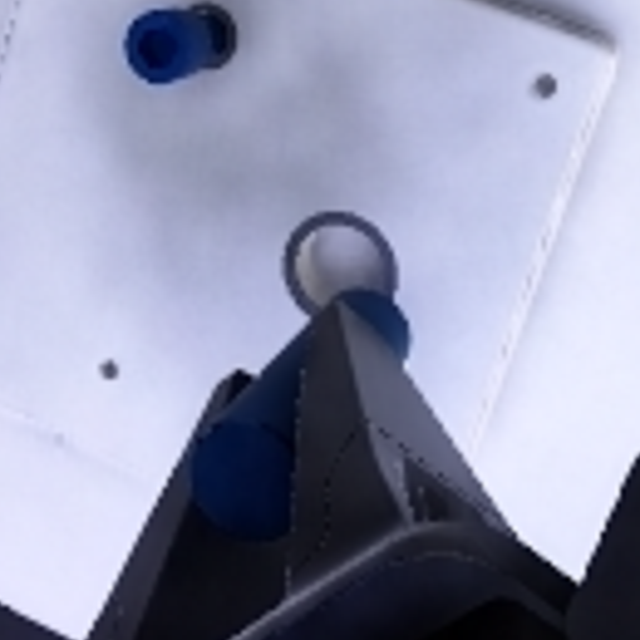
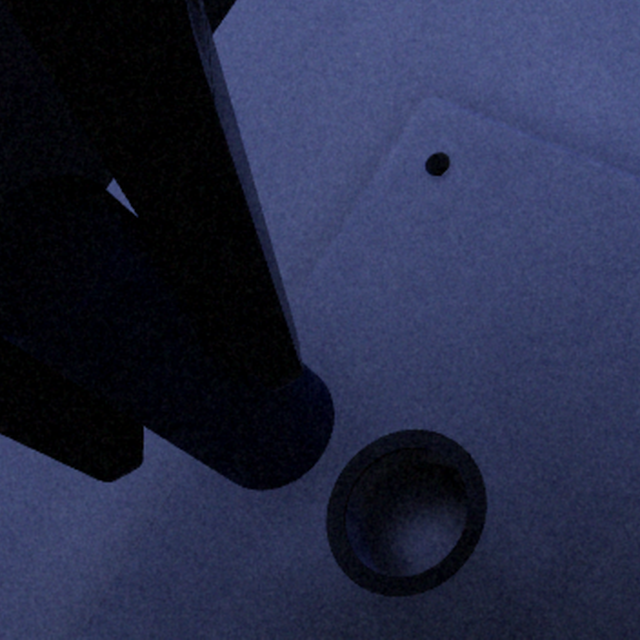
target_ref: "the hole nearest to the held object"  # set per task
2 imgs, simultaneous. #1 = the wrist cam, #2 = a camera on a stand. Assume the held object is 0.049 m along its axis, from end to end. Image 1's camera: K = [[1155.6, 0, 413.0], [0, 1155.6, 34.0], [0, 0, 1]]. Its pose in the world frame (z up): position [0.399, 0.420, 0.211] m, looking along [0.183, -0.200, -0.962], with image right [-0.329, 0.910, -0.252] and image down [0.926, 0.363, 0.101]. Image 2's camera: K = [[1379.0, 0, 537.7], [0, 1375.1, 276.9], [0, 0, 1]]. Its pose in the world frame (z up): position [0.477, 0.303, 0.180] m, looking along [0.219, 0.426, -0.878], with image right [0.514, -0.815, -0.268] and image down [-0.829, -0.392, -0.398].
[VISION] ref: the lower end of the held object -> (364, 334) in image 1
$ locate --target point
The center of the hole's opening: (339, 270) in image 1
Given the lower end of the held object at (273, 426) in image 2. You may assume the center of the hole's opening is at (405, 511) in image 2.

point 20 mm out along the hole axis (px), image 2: (345, 468)
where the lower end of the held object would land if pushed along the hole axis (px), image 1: (396, 296)
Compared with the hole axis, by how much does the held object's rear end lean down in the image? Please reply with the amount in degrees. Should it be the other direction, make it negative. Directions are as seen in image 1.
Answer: 1
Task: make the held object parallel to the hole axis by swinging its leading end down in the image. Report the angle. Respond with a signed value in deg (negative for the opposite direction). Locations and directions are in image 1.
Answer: 1
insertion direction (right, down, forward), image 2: [0.27, 0.40, 0.88]
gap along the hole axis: 19.8 mm
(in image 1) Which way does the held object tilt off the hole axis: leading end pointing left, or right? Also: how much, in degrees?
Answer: 0 degrees
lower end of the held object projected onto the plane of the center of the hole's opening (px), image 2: (338, 471)
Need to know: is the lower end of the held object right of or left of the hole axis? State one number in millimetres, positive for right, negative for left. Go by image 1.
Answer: 10.8
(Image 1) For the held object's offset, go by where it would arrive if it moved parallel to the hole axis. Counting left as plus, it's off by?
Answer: -10.8 mm
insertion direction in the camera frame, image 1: [0.25, -0.10, 0.96]
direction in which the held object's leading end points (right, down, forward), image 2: [0.26, 0.42, 0.87]
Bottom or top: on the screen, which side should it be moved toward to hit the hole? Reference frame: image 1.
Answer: top
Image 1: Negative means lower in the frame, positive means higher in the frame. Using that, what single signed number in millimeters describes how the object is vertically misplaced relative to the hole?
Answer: -3.8 mm
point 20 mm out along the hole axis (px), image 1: (301, 306)
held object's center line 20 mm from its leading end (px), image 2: (194, 367)
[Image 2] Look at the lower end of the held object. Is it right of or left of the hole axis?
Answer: left
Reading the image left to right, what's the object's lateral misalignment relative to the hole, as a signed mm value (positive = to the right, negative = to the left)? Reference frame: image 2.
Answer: -9.7 mm
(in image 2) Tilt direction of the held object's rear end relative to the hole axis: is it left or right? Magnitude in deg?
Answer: 0 degrees
